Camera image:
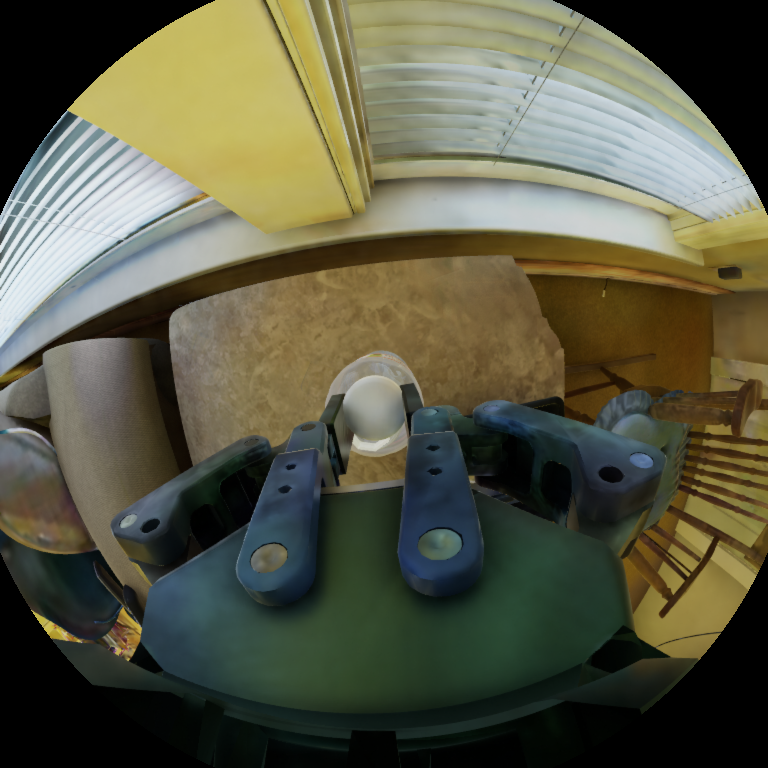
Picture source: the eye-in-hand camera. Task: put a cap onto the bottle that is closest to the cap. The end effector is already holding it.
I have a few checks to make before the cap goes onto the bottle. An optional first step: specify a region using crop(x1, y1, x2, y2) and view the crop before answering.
crop(330, 320, 480, 470)
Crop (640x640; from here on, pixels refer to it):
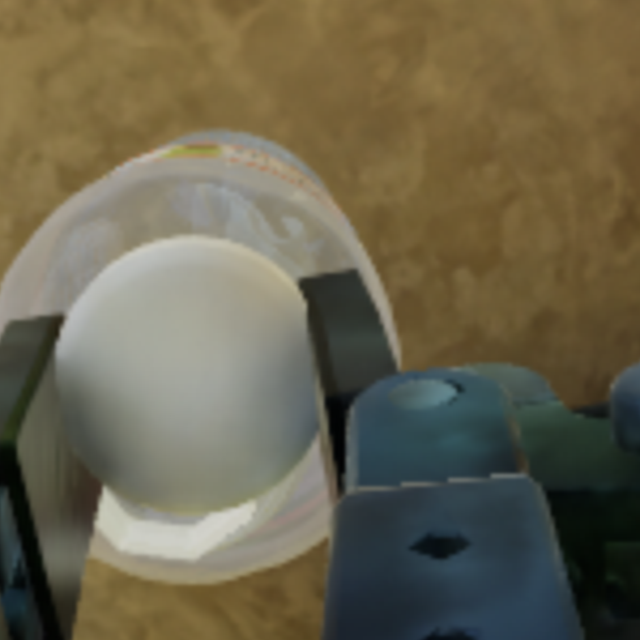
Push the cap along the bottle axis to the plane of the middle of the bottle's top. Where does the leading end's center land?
(196, 354)
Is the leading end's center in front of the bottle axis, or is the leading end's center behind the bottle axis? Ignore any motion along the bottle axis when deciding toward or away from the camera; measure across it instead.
In front
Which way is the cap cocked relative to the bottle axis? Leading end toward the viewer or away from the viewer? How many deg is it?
4 deg away
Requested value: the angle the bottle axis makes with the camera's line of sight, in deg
19
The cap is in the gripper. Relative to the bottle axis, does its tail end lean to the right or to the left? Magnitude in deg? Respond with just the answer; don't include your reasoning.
0 deg
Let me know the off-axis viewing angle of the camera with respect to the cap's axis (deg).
10
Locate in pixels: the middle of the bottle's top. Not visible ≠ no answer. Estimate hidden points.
(164, 470)
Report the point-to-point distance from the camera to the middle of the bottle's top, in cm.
14.2 cm
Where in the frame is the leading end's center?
(193, 367)
